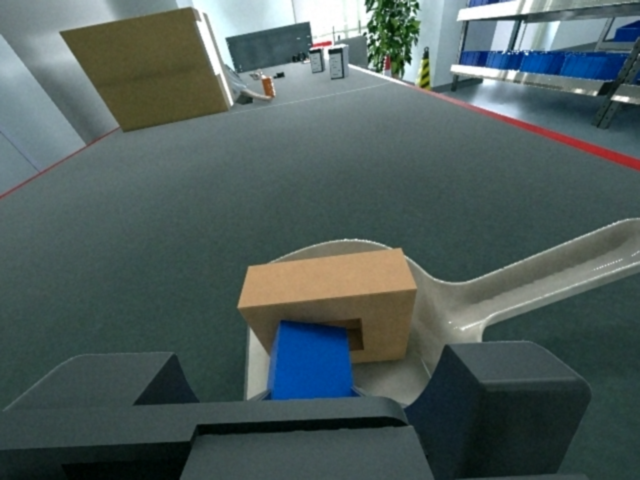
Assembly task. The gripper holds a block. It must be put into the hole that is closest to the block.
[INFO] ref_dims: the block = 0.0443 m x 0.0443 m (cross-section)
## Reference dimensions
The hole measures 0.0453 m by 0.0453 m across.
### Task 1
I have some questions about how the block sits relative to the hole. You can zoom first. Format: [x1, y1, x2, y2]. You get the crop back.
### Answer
[210, 240, 420, 450]
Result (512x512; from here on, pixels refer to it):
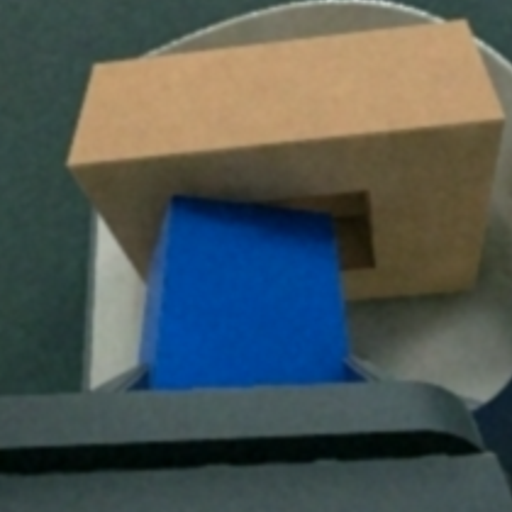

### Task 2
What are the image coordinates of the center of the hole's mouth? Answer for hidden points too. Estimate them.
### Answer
[295, 239]

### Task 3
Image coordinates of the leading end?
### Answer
[235, 243]

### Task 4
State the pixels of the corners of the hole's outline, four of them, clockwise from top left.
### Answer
[201, 206], [370, 190], [375, 267], [233, 280]

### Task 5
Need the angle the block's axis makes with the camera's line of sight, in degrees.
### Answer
63 degrees

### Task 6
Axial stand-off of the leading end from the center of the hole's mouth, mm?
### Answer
0.8 mm

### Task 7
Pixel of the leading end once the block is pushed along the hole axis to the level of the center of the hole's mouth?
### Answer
[235, 240]

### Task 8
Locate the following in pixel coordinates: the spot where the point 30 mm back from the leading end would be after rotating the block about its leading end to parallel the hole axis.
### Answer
[233, 358]

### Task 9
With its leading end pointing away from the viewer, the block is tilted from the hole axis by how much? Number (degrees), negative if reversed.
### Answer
0

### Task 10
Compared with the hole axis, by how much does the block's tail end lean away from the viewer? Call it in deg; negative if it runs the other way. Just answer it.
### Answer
0

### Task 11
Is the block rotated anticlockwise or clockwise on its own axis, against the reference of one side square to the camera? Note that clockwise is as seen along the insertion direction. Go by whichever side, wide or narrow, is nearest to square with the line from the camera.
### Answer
Clockwise

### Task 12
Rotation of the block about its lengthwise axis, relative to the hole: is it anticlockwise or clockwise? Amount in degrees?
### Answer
Clockwise, 24 degrees

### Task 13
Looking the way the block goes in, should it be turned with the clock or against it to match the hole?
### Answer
Against it

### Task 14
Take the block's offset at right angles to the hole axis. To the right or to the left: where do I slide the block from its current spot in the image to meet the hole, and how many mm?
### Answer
To the right, 17.3 mm

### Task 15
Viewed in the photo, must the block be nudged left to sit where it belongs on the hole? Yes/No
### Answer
No

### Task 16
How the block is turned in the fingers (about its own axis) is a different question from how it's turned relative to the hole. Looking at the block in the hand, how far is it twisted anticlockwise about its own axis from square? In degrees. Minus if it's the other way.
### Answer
-14

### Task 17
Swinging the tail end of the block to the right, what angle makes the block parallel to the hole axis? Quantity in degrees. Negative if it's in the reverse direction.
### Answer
-1
